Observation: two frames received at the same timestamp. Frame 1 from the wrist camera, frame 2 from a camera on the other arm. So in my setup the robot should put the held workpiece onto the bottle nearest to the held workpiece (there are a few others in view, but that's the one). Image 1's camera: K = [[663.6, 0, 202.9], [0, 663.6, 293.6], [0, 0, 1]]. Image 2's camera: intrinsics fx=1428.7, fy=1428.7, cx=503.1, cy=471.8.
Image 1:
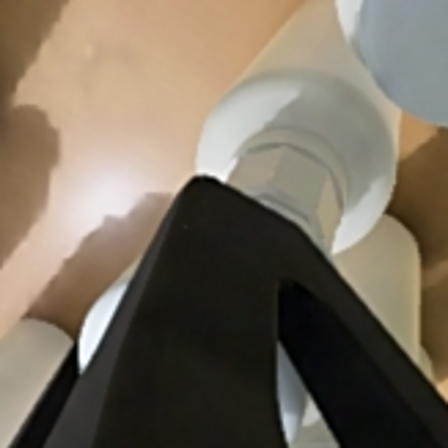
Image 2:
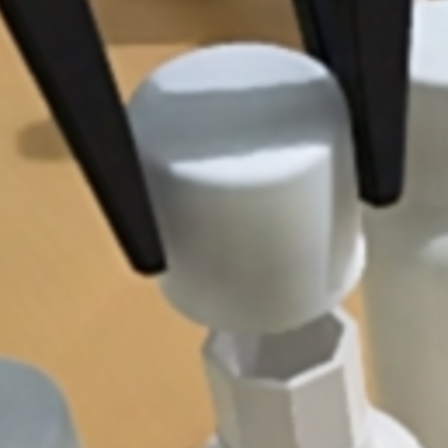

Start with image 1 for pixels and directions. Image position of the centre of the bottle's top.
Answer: (261, 246)
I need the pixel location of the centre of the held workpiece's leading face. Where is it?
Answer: (244, 287)
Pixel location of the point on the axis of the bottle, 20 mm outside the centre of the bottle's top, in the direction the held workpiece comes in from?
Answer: (229, 322)
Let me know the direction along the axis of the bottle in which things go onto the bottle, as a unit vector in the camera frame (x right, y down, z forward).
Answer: [0.26, -0.52, 0.81]
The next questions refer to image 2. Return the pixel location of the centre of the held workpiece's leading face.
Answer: (260, 261)
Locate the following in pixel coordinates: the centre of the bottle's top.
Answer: (279, 337)
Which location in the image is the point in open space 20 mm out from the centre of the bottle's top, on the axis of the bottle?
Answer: (256, 208)
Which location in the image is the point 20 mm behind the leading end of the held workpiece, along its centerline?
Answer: (237, 128)
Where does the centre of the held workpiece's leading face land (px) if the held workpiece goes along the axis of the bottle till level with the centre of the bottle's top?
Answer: (274, 339)
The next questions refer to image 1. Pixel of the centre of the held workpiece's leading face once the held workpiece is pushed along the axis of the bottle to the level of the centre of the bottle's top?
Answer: (263, 243)
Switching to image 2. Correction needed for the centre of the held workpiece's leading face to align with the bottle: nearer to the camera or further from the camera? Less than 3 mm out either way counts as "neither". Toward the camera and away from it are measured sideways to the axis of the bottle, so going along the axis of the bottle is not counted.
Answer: neither
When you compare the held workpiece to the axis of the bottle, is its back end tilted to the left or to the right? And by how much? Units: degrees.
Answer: right, 0.2°
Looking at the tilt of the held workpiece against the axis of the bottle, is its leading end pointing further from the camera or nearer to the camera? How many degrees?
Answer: further, 5.4°
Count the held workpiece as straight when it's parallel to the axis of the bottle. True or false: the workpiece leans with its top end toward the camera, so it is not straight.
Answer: True
